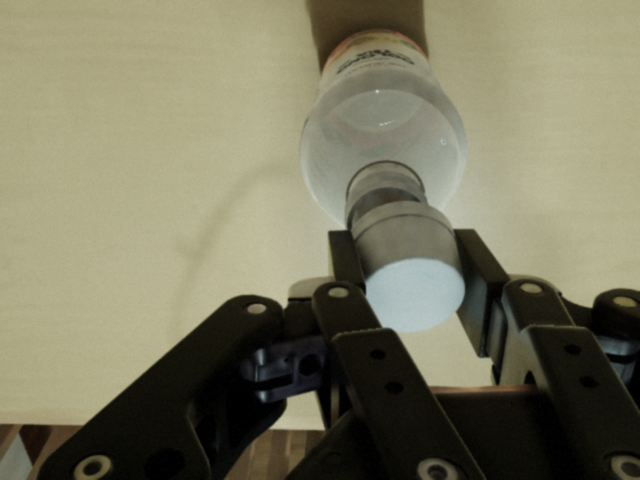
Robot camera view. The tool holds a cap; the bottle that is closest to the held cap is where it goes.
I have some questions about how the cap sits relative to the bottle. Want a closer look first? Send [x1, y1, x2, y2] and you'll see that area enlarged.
[320, 150, 500, 330]
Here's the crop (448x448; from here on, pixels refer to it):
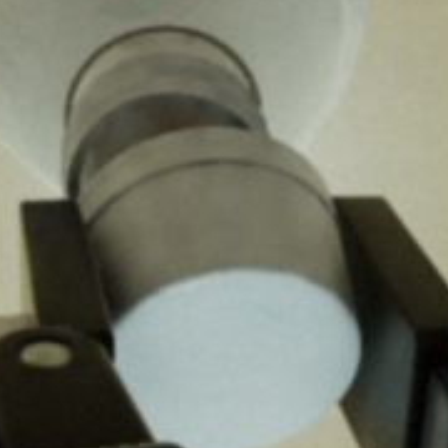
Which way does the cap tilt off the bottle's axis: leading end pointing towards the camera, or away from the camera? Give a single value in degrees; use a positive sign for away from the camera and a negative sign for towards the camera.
-12
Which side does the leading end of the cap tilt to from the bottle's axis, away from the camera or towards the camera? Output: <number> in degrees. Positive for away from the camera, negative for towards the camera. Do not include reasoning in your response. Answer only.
-12
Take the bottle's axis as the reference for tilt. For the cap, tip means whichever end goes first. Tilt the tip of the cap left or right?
Right
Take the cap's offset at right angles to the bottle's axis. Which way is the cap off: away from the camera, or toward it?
away
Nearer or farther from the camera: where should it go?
nearer
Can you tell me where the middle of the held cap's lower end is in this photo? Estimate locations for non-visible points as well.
(198, 234)
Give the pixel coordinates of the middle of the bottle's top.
(168, 186)
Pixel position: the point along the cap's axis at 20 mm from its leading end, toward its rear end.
(224, 349)
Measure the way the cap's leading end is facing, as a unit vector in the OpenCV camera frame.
[-0.03, -0.64, 0.77]
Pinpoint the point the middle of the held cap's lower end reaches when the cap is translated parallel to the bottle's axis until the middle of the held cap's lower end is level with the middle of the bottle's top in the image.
(197, 220)
